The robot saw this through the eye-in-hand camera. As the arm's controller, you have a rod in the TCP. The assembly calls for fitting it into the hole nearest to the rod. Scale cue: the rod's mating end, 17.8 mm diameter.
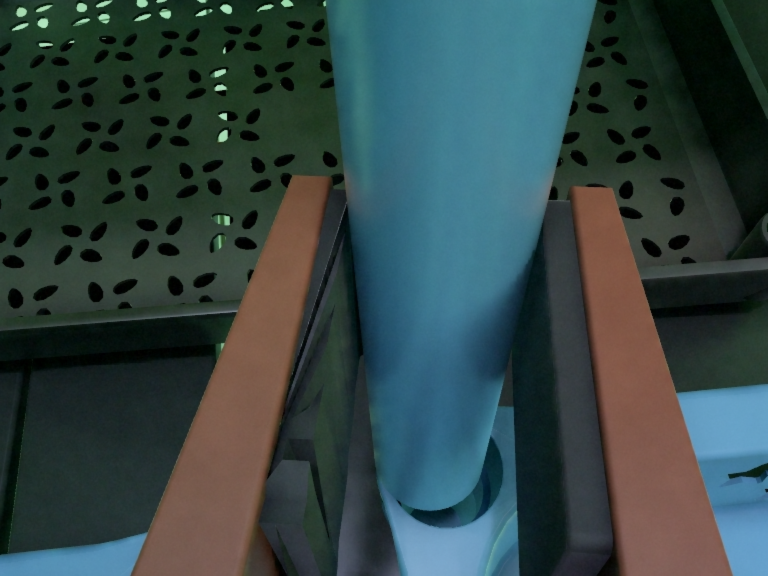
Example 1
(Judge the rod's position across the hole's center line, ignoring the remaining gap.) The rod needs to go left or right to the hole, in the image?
Right
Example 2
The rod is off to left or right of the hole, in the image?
Left
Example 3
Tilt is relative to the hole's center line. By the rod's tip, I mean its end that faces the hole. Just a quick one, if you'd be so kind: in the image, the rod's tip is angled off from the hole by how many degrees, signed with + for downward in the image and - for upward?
+12°
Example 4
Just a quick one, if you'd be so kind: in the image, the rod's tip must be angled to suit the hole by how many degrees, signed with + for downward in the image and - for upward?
-12°
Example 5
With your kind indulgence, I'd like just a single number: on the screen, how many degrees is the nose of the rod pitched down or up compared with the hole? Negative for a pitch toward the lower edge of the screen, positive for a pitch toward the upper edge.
-12°
